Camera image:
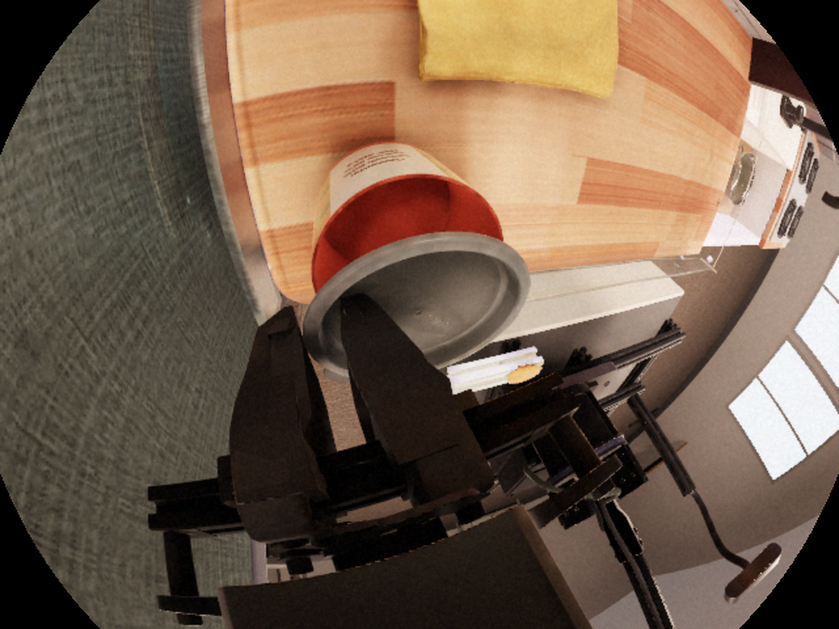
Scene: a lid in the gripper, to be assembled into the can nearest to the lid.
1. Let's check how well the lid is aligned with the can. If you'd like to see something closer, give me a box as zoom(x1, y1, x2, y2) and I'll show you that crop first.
zoom(230, 160, 570, 500)
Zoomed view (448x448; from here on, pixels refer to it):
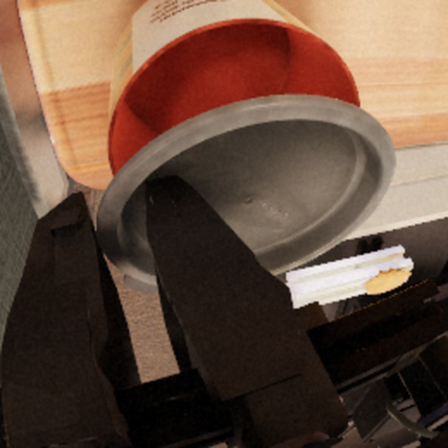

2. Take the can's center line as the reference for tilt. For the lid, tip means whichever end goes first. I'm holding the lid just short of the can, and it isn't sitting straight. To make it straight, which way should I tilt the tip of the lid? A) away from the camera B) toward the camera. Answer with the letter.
A

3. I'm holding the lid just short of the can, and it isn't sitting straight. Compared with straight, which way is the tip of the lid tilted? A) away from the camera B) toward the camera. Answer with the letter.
B

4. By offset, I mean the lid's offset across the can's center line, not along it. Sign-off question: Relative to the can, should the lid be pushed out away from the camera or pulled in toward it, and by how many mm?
In toward the camera, 3.5 mm

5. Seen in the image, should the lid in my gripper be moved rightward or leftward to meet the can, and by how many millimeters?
Rightward, 3.3 mm
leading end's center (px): (247, 196)
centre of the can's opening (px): (241, 147)
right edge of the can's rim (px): (356, 101)
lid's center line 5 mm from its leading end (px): (253, 214)
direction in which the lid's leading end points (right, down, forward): [-0.27, -0.80, 0.54]
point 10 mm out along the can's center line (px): (252, 171)
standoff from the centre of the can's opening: 0.0129 m
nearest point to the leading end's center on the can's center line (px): (256, 179)
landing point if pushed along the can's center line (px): (233, 162)
